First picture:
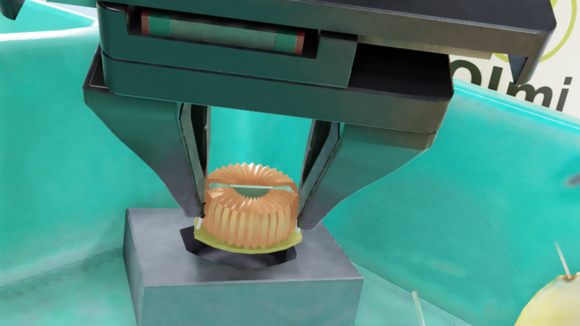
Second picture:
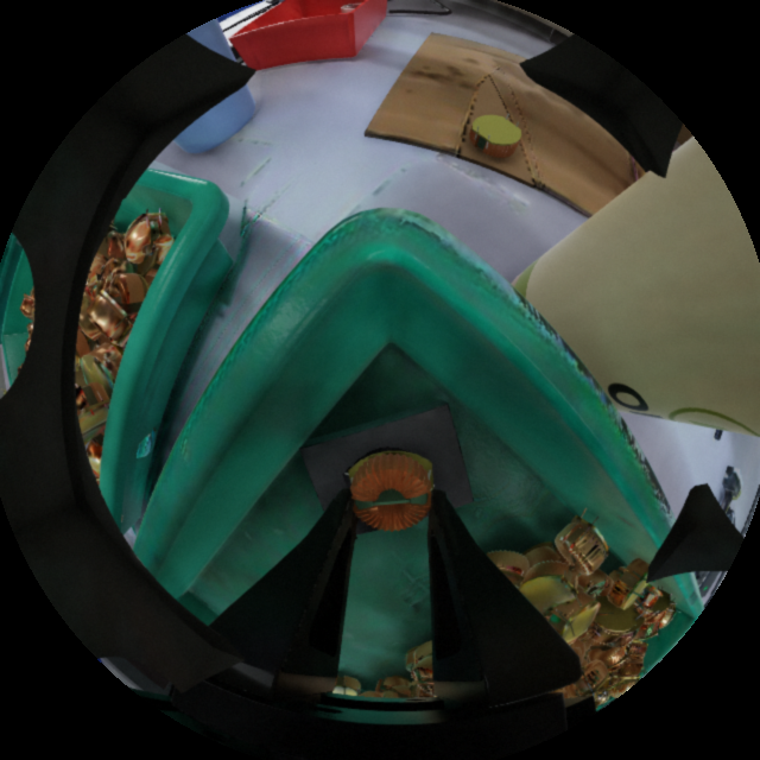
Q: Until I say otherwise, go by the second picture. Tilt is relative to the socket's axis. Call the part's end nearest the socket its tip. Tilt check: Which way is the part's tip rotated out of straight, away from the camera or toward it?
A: The tip is rotated 9° toward the camera.

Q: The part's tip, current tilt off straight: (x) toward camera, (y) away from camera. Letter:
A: x

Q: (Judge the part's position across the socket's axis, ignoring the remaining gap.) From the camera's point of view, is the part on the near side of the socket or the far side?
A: The near side.

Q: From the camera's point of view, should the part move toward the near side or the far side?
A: Toward the far side.

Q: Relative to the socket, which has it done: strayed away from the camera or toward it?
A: toward

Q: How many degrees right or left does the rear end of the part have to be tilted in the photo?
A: 2° right.

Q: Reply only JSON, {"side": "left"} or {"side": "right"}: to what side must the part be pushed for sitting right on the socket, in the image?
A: {"side": "left"}

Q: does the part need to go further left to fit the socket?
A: yes
